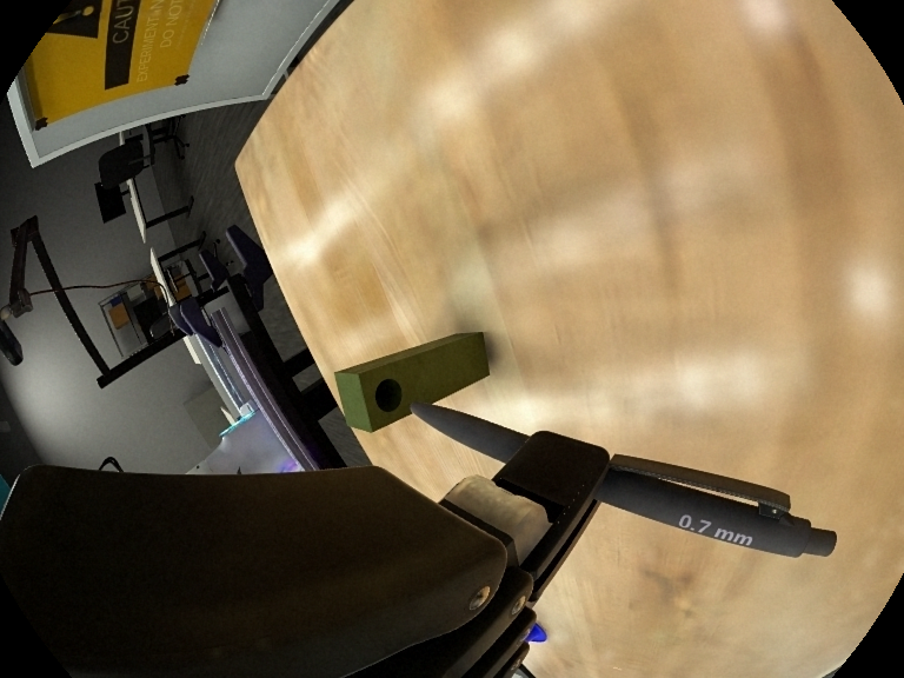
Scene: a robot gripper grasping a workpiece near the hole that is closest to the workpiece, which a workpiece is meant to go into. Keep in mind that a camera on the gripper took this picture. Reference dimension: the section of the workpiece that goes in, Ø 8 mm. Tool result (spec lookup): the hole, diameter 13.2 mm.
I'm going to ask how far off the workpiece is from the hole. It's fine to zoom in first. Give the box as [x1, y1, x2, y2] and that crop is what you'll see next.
[350, 350, 490, 490]
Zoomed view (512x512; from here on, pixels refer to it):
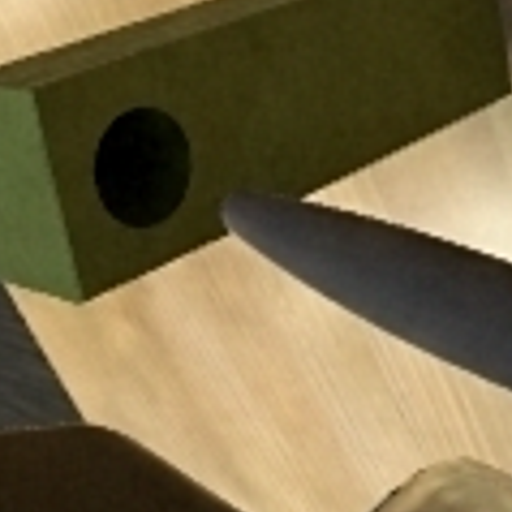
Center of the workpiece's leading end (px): [234, 208]
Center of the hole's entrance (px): [144, 167]
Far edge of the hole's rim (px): [191, 174]
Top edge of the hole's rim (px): [152, 106]
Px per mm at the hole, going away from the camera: 7.4
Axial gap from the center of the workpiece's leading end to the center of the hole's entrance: 12.5 mm
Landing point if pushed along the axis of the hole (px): [158, 196]
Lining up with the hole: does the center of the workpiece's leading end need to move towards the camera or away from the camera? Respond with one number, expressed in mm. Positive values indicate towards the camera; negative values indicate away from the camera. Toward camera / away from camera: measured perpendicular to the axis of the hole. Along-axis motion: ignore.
2.4
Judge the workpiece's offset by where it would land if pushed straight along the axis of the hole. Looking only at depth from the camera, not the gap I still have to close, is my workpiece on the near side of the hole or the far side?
It's on the far side.
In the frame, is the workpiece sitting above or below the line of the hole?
Below
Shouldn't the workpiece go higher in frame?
Yes
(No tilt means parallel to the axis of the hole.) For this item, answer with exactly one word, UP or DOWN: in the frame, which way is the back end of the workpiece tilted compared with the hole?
DOWN
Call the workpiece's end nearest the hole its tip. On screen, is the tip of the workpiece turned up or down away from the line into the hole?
up
